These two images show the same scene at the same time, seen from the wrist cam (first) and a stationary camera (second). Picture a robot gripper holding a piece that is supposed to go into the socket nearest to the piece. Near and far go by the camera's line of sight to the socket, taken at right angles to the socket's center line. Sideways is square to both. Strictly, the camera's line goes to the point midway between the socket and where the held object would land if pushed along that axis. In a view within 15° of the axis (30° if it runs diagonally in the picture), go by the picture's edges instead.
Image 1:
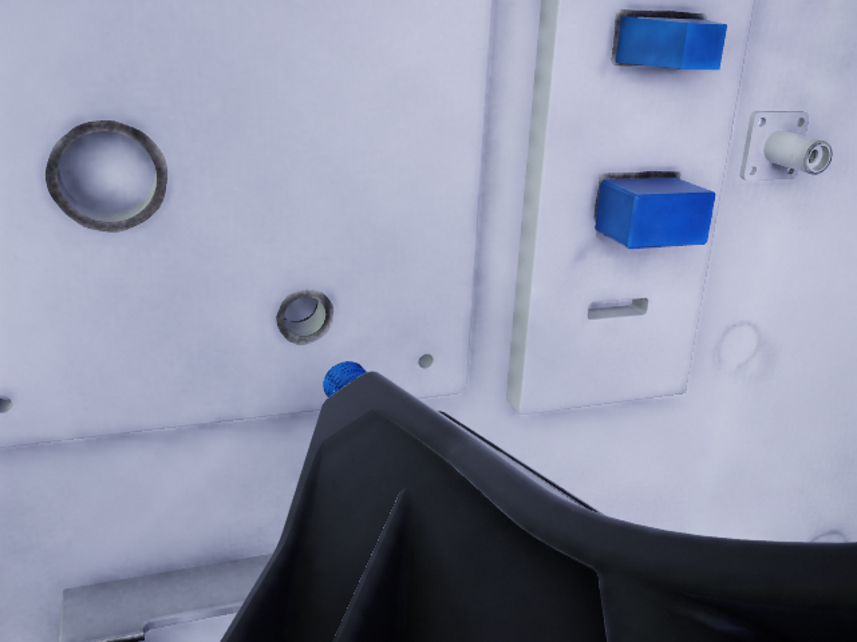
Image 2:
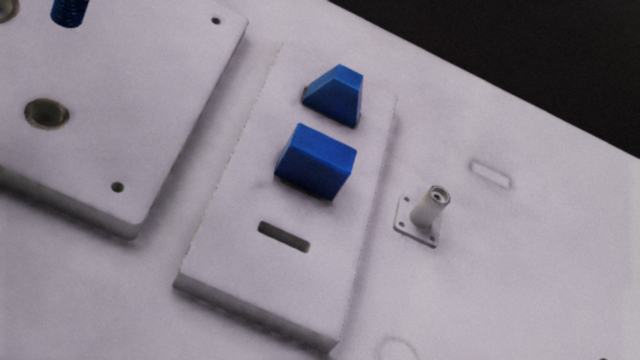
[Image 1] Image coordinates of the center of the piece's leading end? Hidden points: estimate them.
(344, 380)

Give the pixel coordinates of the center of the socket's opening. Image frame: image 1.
(305, 317)

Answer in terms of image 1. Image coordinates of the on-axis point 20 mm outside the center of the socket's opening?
(325, 353)

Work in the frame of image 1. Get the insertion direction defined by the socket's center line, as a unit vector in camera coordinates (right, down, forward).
[-0.33, -0.36, 0.87]

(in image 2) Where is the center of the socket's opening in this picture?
(46, 114)

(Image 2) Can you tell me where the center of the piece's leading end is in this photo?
(66, 18)

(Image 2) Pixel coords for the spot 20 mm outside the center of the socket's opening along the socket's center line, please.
(56, 66)

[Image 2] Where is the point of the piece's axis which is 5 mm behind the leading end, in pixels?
(70, 3)

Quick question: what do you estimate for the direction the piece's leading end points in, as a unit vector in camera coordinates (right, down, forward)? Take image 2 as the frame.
[-0.46, 0.60, 0.65]

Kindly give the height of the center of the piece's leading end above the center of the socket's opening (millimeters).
36.5

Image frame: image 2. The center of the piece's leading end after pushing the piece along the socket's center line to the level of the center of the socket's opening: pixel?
(48, 109)

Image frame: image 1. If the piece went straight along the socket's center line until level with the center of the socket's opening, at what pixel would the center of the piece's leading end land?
(303, 309)

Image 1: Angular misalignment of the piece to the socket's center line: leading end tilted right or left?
Left

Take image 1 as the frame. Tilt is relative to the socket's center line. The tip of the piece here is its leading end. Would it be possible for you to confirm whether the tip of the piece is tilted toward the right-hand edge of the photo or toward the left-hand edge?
It is tilted toward the left-hand edge.
